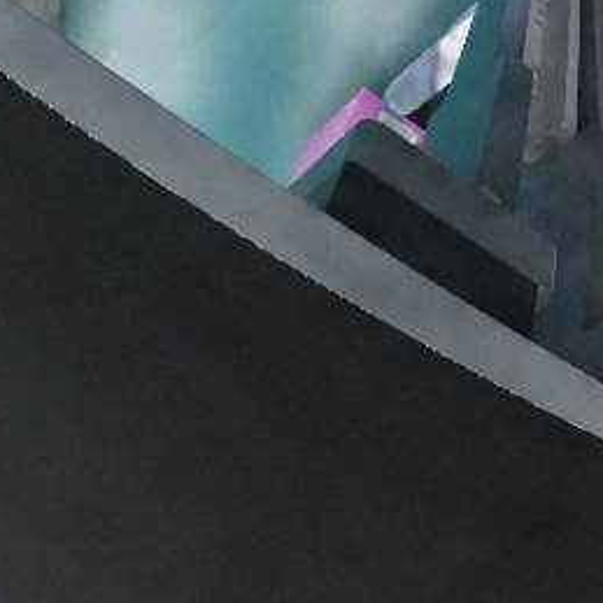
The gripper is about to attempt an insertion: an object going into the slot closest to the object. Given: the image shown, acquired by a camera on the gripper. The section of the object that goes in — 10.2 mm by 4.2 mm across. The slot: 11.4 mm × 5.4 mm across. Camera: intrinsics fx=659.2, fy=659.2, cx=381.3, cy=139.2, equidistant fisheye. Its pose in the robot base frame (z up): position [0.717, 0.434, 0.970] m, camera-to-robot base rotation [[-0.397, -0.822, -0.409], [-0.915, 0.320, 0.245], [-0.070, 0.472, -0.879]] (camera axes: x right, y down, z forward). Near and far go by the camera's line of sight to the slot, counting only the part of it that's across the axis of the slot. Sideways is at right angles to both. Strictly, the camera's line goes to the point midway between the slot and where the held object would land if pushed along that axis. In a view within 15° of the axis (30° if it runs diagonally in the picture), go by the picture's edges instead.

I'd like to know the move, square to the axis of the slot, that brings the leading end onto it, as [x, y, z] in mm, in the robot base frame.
[-5.3, -1.2, 3.6]
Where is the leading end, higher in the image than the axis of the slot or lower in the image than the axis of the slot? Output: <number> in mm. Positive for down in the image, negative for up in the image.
-6.2
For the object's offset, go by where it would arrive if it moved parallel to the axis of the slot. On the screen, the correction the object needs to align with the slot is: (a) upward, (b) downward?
(b) downward
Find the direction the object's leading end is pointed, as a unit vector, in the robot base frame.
[-0.45, 0.81, -0.37]
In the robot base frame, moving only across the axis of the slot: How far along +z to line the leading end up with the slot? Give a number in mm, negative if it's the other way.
3.6
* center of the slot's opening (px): (397, 130)
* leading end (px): (390, 108)
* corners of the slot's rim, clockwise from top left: (384, 113), (415, 135), (410, 148), (379, 126)
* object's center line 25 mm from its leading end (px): (443, 61)
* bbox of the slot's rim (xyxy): [379, 113, 415, 148]
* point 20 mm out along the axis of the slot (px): (438, 97)
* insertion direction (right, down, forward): [-0.53, 0.43, 0.73]
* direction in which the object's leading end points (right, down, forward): [-0.54, 0.45, 0.71]
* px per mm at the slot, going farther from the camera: 2.5
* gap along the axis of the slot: 1.9 mm
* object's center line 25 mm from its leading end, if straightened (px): (442, 63)
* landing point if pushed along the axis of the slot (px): (387, 111)
